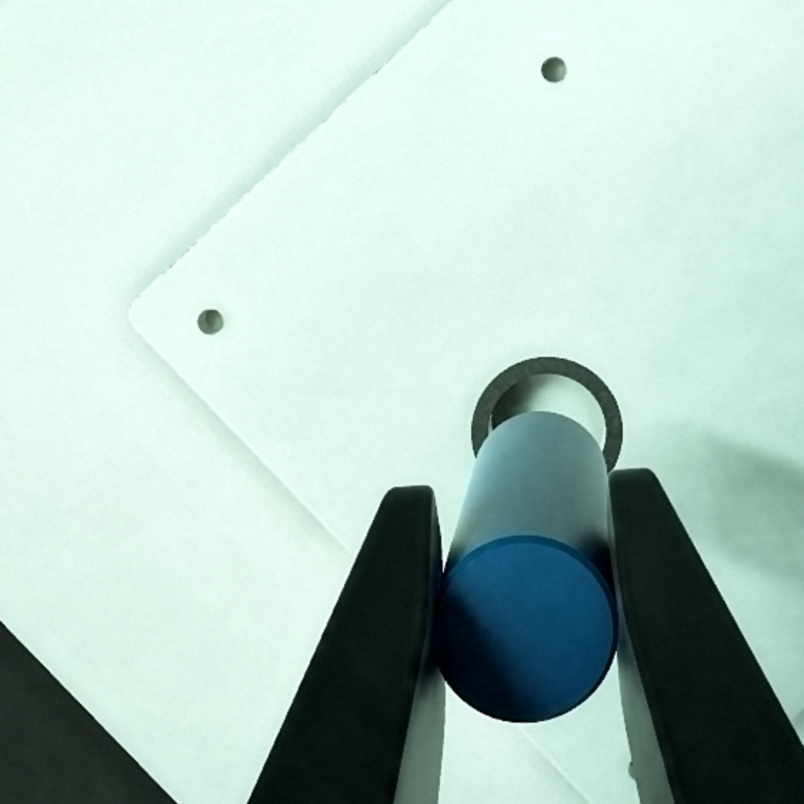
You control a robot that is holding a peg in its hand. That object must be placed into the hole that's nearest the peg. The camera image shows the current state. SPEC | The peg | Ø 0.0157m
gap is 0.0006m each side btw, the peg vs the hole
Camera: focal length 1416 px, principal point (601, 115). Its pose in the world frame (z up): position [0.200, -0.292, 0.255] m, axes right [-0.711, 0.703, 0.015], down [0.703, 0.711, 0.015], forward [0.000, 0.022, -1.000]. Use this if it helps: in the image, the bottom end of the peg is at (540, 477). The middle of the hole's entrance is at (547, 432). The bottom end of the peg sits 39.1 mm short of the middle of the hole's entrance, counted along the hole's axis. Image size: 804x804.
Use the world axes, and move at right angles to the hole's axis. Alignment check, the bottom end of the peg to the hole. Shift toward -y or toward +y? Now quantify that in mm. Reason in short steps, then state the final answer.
Move to the right ≈ -0.1 mm, along [-0.71, 0.70, 0.00]
Move toward the bottom of the picture ≈ 4.1 mm, along [0.70, 0.71, 0.00]
y: -0.1 × 0.7 + 4.1 × 0.71 = 2.8 mm
=> +y, 2.8 mm
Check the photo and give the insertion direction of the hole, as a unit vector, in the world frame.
[0.00, 0.00, -1.00]
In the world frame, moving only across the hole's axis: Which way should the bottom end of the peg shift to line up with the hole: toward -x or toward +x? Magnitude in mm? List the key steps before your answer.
Move to the right ≈ -0.1 mm, along [-0.71, 0.70, 0.00]
Move toward the bottom of the picture ≈ 4.1 mm, along [0.70, 0.71, 0.00]
x: -0.1 × -0.71 + 4.1 × 0.7 = 2.9 mm
=> +x, 2.9 mm
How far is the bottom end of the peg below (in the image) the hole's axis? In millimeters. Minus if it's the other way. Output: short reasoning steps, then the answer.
Leading end at (540, 477), hole at (547, 432)
Gap along the axis ≈ 39.1 mm
Pushed straight in, it lands at (547, 404)
Its miss has a component of 28.4 px toward the top of the picture
Scale that way ≈ 6.86 px/mm
Offset = 28.4 / 6.86 = 4.1 mm
=> -4.1
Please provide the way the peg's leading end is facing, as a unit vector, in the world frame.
[0.01, 0.01, -1.00]
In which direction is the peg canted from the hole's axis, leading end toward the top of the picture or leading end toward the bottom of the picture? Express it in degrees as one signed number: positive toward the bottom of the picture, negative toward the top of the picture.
1
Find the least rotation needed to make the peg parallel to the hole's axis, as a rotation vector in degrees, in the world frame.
[0, 0, 0]
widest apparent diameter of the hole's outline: 118 px
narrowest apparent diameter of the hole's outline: 117 px
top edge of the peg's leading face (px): (540, 410)
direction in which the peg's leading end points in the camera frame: [-0.02, -0.01, 1.00]
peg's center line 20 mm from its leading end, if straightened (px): (535, 529)
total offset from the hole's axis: 4.1 mm
